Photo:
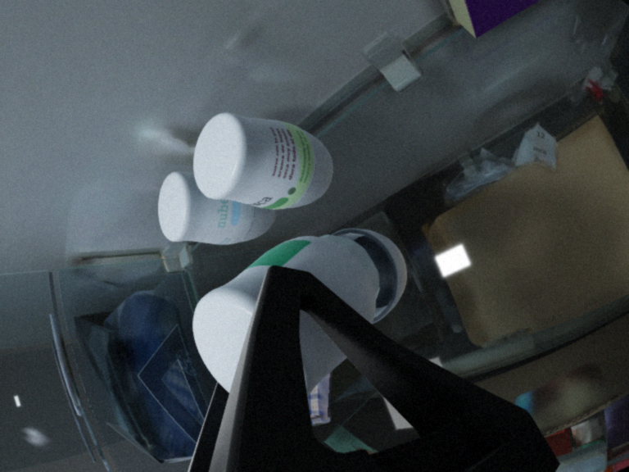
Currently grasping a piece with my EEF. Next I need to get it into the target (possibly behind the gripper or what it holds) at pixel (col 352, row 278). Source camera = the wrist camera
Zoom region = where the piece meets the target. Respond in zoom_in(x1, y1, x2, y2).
zoom_in(270, 180, 450, 360)
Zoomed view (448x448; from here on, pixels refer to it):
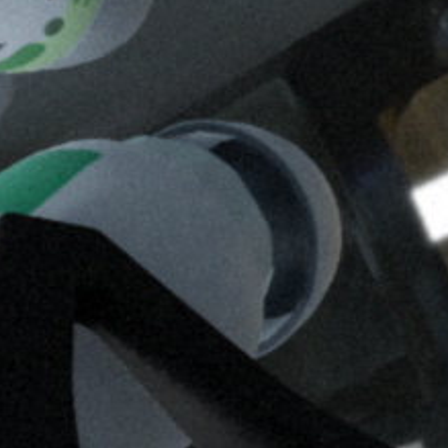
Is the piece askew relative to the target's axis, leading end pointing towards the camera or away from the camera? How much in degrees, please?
away, 5°
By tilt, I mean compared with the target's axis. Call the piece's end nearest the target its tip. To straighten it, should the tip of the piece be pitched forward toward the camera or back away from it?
The tip should be pitched forward toward the camera.
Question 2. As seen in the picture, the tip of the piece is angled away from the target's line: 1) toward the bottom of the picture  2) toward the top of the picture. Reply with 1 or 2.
2
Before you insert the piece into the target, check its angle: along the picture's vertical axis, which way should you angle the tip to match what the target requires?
Down
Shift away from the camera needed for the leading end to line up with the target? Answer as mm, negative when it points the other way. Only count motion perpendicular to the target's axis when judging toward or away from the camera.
-1
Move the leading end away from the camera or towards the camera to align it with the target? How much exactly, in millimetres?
towards, 1 mm
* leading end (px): (162, 246)
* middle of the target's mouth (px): (204, 245)
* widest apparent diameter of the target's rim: 222 px
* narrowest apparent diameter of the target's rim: 189 px
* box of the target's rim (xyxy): [113, 131, 309, 352]
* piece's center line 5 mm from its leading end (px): (152, 255)
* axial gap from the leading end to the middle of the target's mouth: 13 mm
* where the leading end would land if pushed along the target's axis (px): (196, 236)
